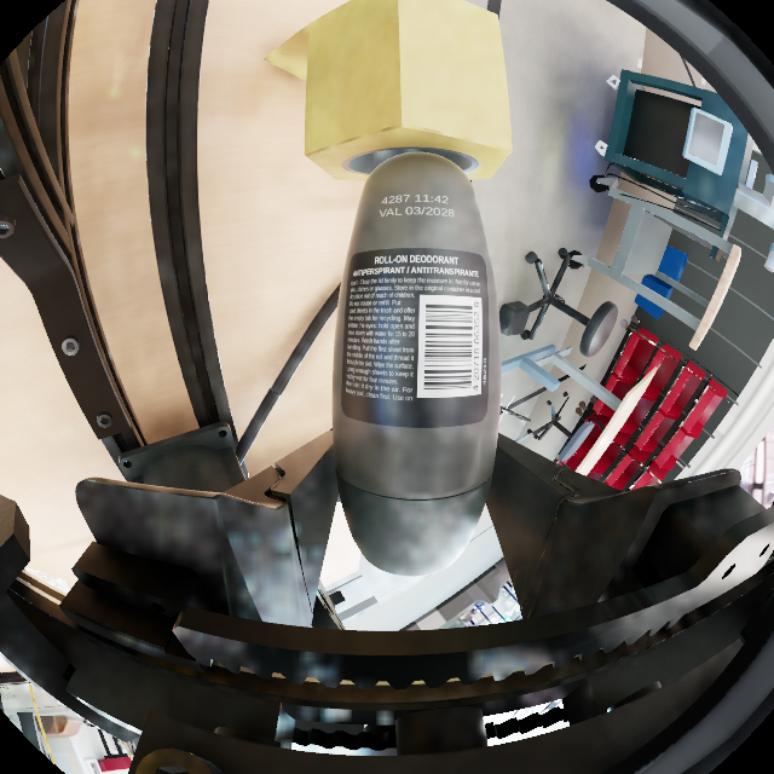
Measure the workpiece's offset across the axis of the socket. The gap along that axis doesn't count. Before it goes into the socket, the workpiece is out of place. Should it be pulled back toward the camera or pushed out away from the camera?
Pushed out
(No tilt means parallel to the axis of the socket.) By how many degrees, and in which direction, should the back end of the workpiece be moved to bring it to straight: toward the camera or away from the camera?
9°, away from the camera
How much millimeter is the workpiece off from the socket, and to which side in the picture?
2.1 mm to the right
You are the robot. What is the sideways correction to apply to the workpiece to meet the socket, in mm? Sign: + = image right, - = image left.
-2.1 mm
